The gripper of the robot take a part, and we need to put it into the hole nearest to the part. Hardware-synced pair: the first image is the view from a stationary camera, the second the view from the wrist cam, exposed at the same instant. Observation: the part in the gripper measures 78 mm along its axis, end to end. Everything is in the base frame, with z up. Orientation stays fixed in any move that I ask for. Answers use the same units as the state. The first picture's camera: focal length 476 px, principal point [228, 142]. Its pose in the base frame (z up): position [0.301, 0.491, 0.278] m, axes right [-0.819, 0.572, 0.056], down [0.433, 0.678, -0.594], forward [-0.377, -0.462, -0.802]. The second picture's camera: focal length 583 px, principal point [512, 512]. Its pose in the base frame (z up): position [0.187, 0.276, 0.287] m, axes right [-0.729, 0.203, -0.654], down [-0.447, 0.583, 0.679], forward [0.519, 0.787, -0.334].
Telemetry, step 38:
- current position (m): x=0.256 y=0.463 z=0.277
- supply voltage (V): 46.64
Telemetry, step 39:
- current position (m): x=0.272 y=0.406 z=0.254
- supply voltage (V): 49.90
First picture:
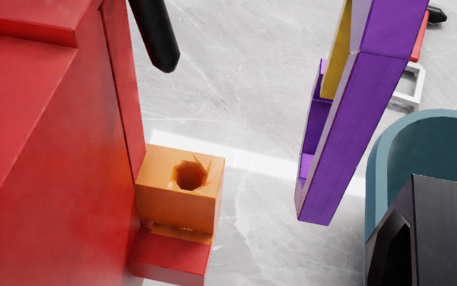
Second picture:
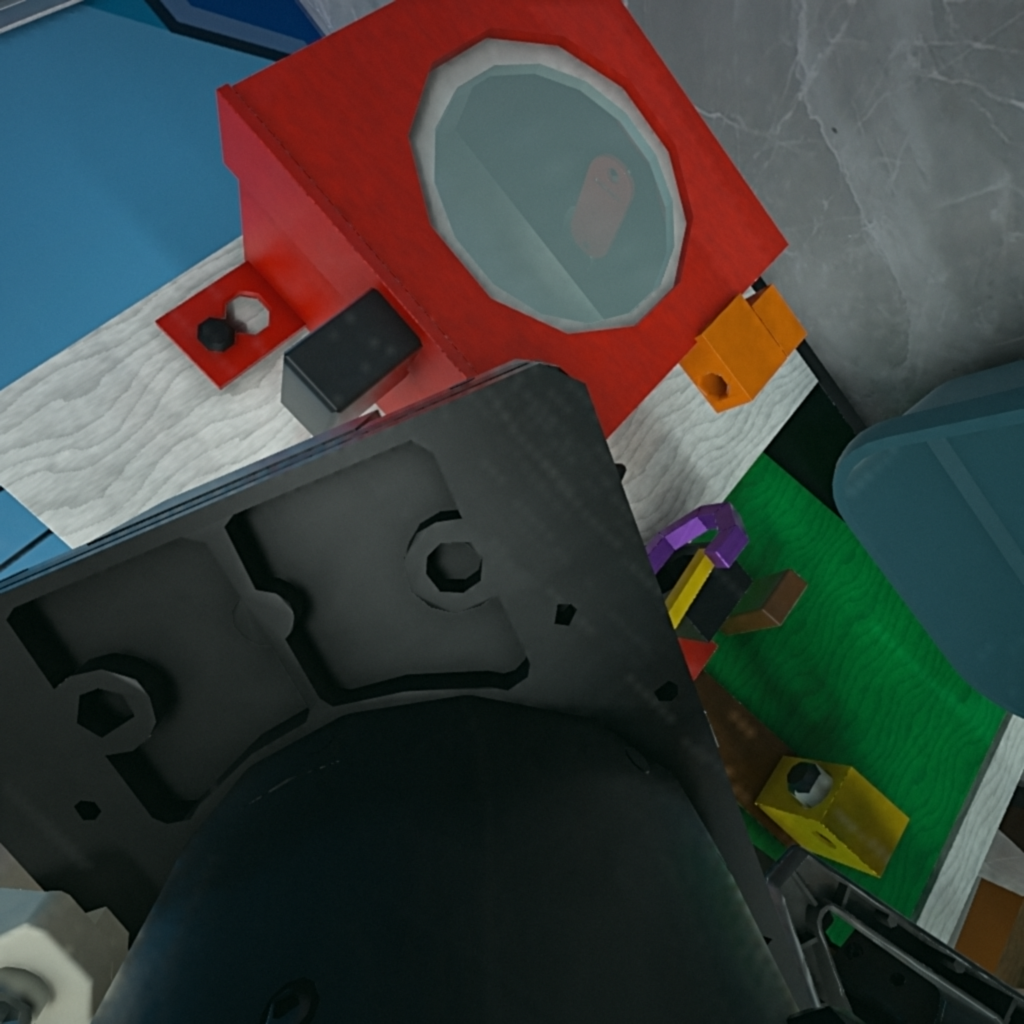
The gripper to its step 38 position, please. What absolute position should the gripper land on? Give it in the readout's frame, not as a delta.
x=0.256 y=0.463 z=0.277

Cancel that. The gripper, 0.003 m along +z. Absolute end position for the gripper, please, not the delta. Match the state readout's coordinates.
x=0.272 y=0.406 z=0.257

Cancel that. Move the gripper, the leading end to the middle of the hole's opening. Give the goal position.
x=0.269 y=0.409 z=0.207

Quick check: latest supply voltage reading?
49.90 V
